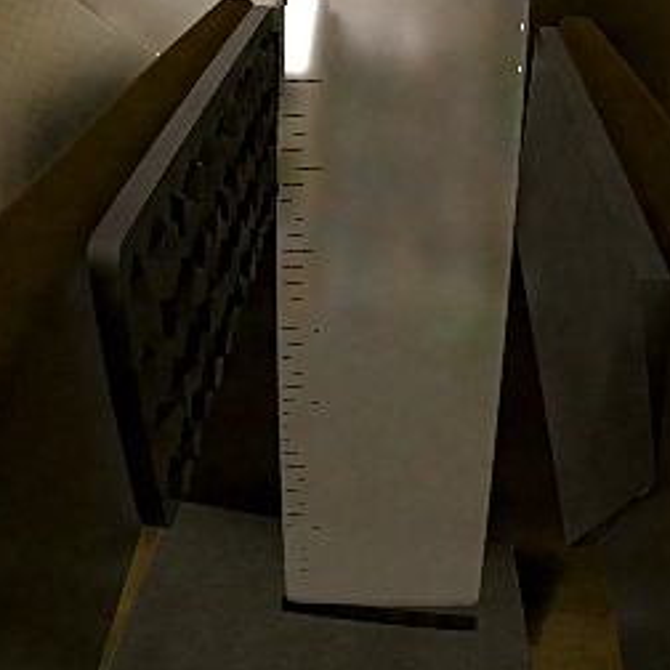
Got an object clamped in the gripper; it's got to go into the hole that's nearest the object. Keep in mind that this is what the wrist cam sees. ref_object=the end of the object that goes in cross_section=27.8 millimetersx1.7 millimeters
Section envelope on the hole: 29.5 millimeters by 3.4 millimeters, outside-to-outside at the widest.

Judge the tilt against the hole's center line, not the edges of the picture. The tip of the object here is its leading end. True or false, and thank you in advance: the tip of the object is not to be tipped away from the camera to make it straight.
False
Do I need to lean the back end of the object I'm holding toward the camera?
Yes.
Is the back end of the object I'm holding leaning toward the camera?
No.
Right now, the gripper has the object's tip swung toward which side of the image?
Right
